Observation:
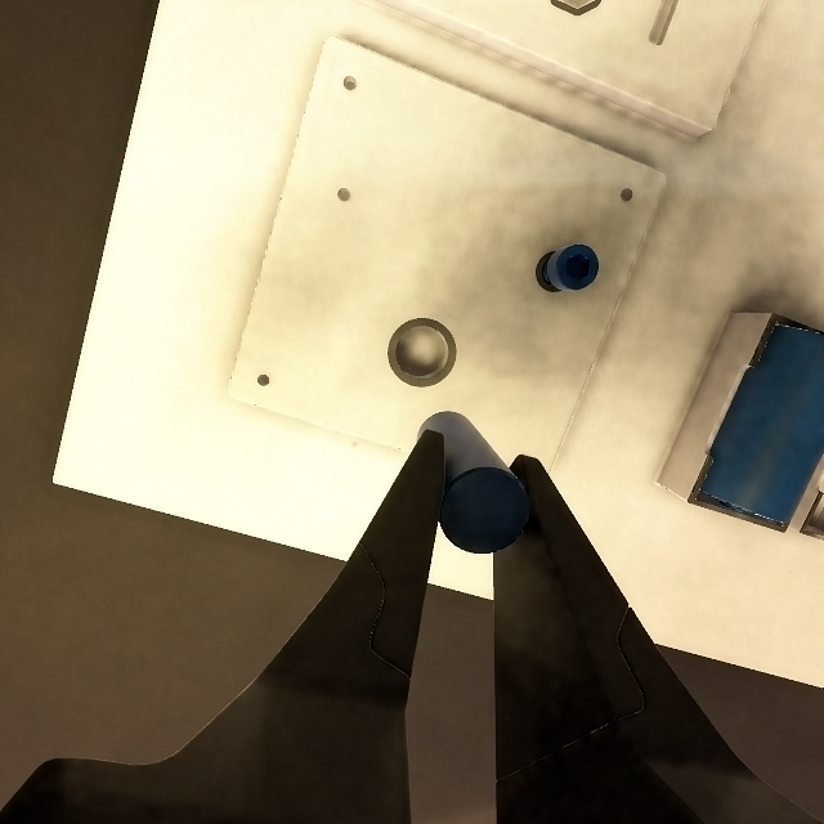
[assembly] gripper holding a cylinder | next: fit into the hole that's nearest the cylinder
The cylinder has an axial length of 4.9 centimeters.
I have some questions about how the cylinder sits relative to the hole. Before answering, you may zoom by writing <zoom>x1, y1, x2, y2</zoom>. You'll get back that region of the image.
<zoom>300, 280, 590, 570</zoom>
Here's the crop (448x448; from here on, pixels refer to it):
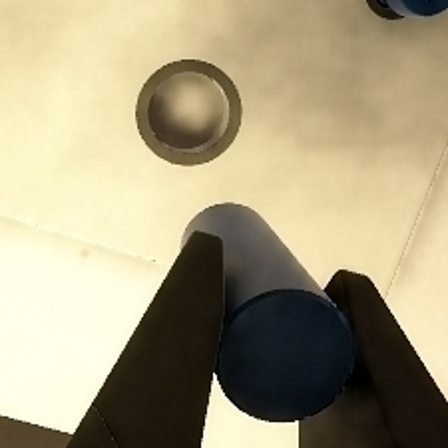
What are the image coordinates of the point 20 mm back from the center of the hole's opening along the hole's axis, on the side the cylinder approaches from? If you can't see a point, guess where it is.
(200, 124)
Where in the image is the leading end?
(226, 248)
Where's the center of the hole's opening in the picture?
(189, 113)
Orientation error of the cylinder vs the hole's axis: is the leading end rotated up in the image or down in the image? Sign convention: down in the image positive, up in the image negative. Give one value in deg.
0
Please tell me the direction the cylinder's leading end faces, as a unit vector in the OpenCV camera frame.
[-0.07, -0.20, 0.98]
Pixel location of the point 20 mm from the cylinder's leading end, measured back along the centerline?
(245, 282)
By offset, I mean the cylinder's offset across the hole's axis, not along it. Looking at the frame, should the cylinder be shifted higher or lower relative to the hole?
Higher
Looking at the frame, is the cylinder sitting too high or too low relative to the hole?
Too low
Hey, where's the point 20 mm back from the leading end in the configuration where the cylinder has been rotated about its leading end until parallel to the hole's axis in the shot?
(247, 283)
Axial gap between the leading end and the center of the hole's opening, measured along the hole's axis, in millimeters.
Can't tell exactly from nearly end-on: about 28 to 46 mm. A side view would settle it.
